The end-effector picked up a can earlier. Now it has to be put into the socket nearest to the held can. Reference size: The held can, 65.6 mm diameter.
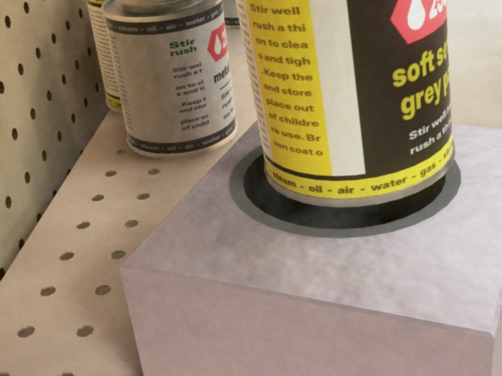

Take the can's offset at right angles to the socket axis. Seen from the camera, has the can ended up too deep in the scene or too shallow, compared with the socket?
Too shallow

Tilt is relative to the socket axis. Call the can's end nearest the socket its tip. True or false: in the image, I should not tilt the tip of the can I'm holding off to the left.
False

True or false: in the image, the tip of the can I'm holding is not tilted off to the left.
True

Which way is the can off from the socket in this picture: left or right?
right
